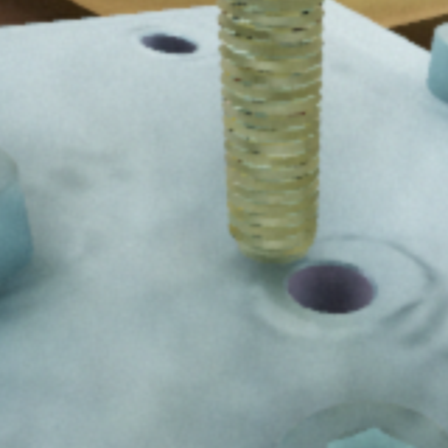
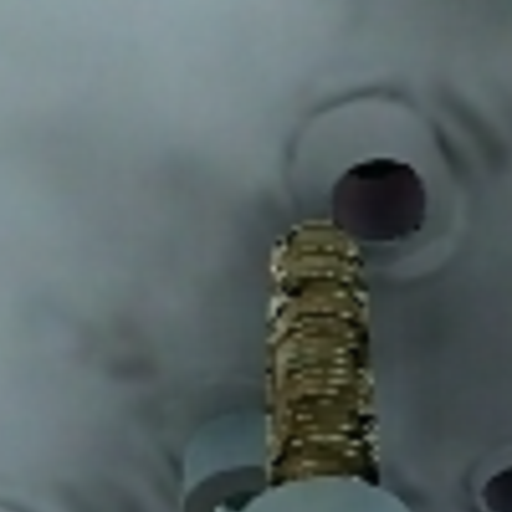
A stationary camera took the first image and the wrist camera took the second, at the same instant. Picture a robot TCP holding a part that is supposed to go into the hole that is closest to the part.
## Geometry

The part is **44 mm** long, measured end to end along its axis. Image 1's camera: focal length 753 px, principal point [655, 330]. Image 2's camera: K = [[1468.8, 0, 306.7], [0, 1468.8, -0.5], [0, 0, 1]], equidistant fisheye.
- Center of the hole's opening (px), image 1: [332, 286]
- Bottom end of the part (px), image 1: [276, 248]
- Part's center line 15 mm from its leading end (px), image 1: [274, 109]
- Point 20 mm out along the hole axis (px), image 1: [349, 102]
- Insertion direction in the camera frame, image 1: [-0.32, 0.75, 0.57]
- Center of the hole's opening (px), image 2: [379, 203]
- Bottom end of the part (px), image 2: [318, 249]
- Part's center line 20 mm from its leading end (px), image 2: [323, 395]
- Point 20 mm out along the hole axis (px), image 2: [396, 335]
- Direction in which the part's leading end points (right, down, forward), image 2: [-0.01, -0.40, 0.92]
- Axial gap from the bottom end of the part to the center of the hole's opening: 1.6 mm
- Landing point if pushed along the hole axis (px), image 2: [318, 240]
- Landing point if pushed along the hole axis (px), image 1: [275, 260]
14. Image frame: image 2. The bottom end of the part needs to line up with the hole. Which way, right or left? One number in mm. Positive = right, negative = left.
5.5
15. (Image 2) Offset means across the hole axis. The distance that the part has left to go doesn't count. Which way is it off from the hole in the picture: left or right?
Left
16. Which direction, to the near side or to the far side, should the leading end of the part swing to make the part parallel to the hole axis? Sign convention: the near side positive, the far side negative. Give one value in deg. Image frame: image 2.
-2.0
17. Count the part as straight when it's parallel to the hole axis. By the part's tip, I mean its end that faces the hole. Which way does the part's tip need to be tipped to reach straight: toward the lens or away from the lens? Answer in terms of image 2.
Away from the lens, by 2.0°.
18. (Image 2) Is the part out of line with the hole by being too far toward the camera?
No
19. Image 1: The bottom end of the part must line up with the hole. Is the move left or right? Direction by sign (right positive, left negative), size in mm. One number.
5.3
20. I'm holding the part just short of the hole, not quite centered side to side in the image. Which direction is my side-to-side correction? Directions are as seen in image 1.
Rightward.
